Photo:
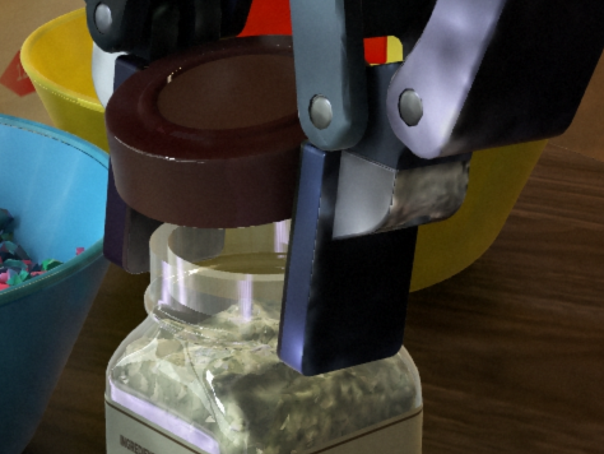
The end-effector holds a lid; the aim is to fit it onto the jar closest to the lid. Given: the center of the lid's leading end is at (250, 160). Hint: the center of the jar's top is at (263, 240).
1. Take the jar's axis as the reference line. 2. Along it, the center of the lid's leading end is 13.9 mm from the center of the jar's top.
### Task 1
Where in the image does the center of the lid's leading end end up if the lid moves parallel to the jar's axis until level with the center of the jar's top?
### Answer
(250, 239)
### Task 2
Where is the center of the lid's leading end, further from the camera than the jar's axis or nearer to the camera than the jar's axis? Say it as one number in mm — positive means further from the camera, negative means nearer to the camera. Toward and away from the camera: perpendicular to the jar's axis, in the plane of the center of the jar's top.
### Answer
0.1
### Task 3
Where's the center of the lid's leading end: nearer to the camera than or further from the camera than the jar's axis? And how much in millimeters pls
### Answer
0.1 mm further
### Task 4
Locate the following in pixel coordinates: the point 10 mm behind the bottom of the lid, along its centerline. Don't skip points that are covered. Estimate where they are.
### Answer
(241, 105)
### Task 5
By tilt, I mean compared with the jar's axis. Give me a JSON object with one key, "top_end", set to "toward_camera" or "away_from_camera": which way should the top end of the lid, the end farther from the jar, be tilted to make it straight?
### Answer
{"top_end": "away_from_camera"}
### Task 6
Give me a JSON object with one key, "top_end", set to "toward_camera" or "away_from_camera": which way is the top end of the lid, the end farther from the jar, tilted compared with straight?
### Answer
{"top_end": "toward_camera"}
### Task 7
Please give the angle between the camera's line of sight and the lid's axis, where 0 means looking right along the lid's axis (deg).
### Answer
62
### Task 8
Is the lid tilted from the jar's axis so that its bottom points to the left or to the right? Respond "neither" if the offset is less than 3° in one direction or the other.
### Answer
Right
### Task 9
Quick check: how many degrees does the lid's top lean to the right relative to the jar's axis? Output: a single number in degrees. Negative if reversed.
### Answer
-8
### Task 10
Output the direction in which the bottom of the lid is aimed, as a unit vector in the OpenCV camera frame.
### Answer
[0.12, 0.84, 0.52]
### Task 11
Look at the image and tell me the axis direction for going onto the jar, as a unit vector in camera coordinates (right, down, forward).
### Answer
[-0.01, 0.93, 0.36]
